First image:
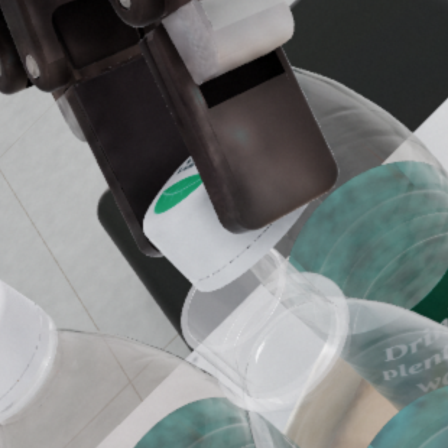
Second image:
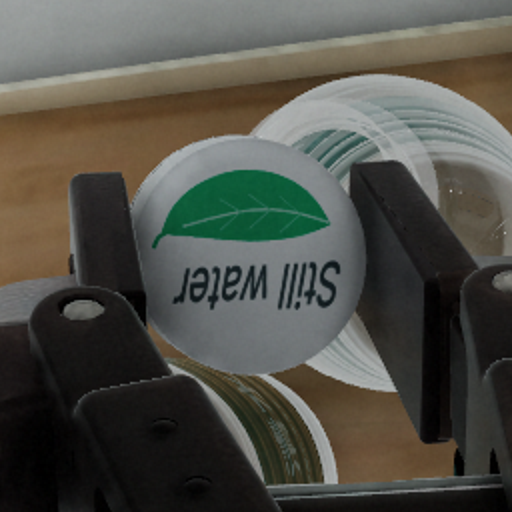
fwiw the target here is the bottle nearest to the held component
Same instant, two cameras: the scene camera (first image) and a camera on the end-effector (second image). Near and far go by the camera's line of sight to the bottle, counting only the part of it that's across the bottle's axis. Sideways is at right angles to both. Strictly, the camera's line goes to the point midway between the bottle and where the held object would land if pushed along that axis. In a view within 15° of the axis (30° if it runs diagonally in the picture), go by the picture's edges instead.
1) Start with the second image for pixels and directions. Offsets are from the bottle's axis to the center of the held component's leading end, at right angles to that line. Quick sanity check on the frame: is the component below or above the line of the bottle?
Below
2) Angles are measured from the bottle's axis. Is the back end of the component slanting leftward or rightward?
It slants rightward.
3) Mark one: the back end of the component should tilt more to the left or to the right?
left
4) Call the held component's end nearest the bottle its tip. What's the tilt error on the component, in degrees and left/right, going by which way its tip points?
21° left
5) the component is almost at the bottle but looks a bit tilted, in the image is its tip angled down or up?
its tip is angled up.
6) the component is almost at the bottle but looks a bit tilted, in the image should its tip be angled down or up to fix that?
its tip should be angled down.
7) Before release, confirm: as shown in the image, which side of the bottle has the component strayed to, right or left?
Left
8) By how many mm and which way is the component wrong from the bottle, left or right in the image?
9.9 mm left
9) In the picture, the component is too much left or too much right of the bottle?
Too much left
